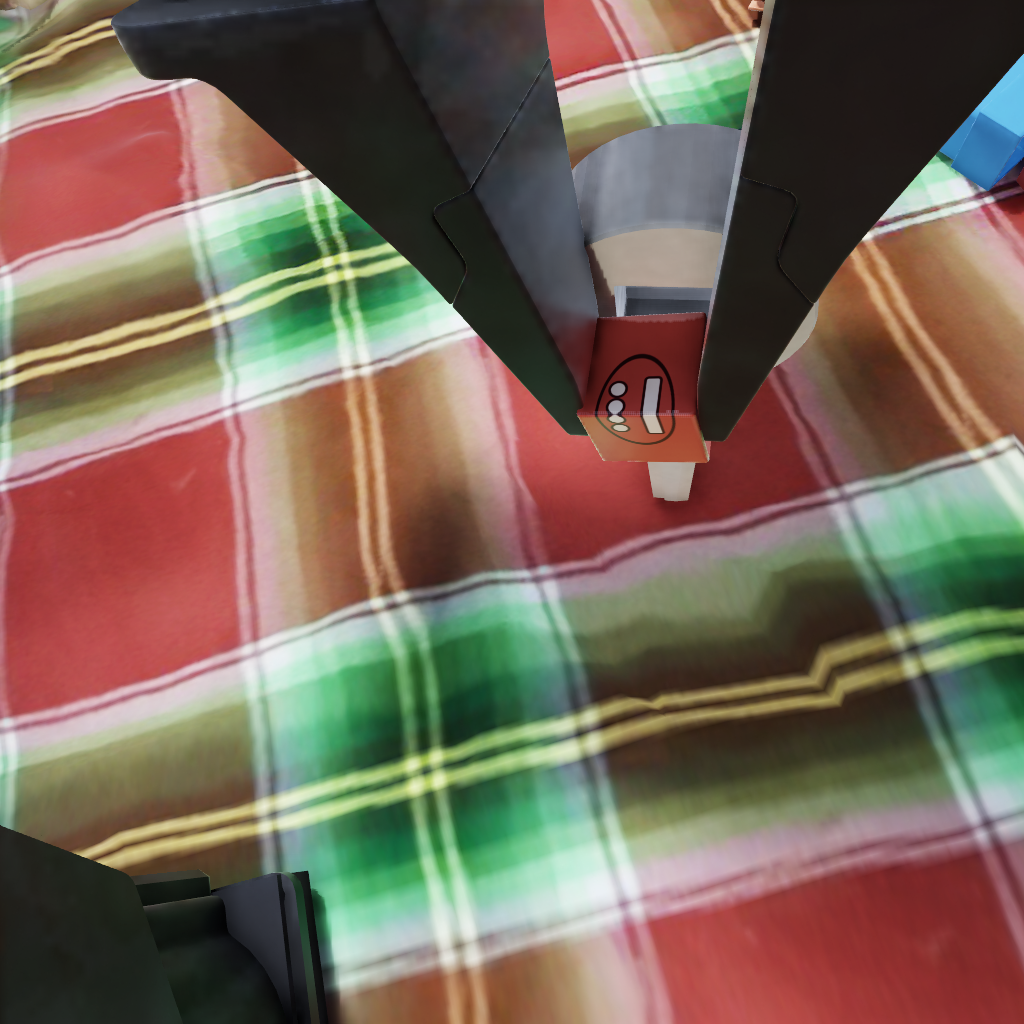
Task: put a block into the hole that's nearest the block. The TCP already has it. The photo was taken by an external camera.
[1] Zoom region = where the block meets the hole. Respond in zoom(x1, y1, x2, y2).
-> zoom(480, 230, 750, 500)
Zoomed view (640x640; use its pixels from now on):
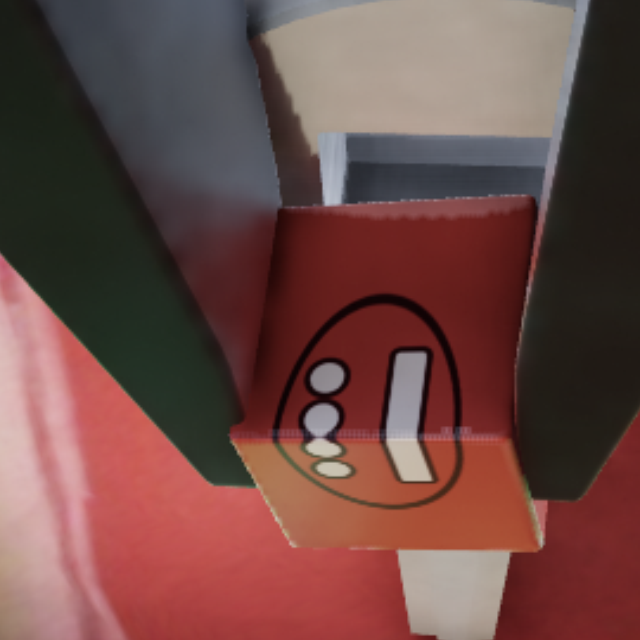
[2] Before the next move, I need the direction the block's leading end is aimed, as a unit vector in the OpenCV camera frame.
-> [0.17, -0.93, 0.32]
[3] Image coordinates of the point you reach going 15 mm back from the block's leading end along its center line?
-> (394, 466)
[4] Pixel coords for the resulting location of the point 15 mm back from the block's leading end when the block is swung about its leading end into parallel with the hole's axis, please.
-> (396, 465)
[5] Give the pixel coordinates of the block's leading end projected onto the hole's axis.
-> (448, 283)
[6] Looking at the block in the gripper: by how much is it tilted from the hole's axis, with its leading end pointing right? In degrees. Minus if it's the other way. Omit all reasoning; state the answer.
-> 0
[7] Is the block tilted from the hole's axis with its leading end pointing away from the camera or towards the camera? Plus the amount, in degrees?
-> towards, 1°
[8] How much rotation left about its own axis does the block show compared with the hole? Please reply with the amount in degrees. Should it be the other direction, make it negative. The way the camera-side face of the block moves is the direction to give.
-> 9
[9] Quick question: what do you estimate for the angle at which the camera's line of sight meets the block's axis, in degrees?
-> 58°
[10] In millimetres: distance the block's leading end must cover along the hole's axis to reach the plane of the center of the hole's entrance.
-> 5.7 mm
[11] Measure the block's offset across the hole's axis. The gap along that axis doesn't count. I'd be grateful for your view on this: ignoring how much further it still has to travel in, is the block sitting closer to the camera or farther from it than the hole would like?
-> closer
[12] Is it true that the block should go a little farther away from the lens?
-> Yes
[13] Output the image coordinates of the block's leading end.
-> (419, 269)
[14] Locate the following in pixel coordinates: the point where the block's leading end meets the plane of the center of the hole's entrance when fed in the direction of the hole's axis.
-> (428, 198)
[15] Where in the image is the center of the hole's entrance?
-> (456, 213)
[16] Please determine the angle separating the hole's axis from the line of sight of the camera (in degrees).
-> 56°
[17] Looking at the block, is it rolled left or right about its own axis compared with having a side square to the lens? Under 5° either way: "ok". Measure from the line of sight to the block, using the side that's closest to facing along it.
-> left
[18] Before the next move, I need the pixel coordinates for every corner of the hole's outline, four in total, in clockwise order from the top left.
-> (316, 131), (602, 138), (583, 288), (331, 277)
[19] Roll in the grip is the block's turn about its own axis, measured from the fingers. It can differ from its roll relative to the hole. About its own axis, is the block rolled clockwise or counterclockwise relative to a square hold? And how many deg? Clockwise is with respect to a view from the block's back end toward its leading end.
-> counterclockwise, 6°
